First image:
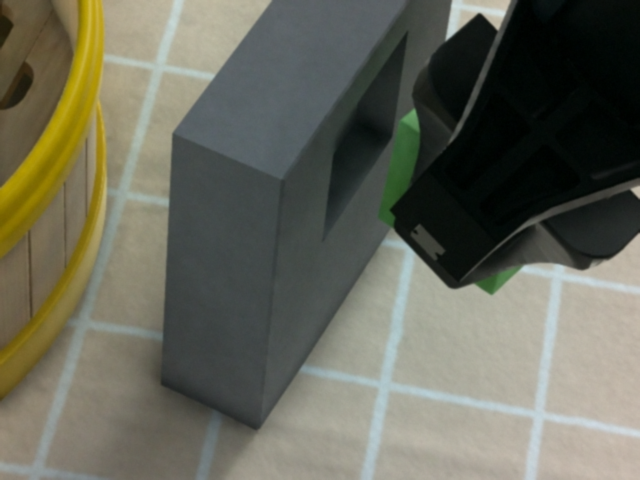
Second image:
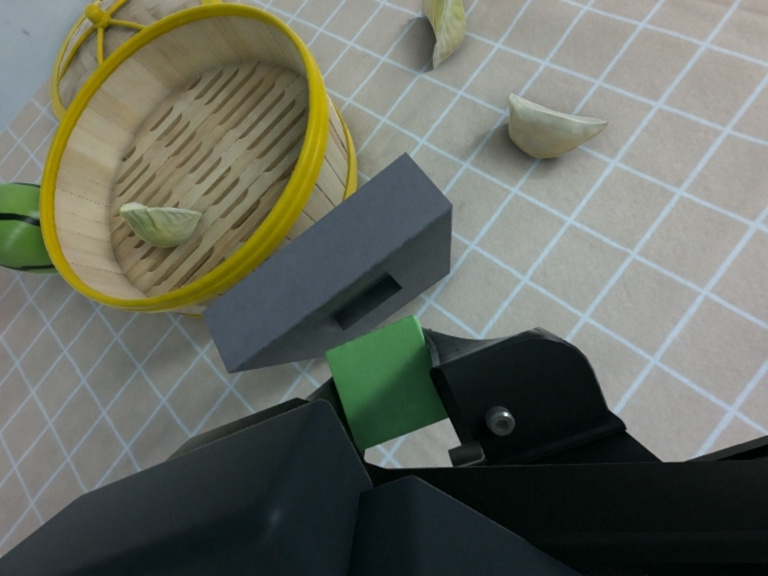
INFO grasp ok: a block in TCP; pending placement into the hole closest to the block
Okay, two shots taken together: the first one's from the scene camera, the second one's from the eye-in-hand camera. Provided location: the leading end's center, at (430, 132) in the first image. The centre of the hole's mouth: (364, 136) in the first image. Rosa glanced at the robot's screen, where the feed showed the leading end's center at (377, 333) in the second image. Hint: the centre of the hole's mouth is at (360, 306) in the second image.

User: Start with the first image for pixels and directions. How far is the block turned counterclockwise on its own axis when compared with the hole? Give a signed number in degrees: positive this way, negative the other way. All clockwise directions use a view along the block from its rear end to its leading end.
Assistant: -2

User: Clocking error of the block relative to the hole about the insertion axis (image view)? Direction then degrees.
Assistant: CW 2 deg

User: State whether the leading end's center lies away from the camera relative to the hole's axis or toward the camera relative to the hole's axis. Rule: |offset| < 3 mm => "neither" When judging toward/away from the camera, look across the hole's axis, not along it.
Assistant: toward

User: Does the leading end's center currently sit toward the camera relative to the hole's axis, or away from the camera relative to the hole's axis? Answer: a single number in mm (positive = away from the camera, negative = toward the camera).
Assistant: -6

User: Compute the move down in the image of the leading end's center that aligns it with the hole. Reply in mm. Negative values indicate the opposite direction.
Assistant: +7

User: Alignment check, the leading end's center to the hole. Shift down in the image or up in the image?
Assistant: down

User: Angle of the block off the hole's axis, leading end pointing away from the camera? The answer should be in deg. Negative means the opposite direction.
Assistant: +7

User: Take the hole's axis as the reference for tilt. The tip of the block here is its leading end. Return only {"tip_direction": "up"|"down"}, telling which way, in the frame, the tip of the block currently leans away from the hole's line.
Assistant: {"tip_direction": "up"}
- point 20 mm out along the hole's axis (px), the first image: (440, 168)
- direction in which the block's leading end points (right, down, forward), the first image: [-0.78, -0.54, 0.34]
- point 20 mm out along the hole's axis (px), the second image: (385, 343)
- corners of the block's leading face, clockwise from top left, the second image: (322, 352), (413, 313), (418, 318), (351, 347)
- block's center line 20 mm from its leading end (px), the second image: (395, 381)
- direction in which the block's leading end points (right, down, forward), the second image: [-0.37, -0.90, 0.22]
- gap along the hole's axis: 16 mm
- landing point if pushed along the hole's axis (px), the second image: (357, 302)
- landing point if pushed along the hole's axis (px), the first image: (371, 107)

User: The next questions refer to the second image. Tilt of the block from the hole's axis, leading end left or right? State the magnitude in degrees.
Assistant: 12 degrees right
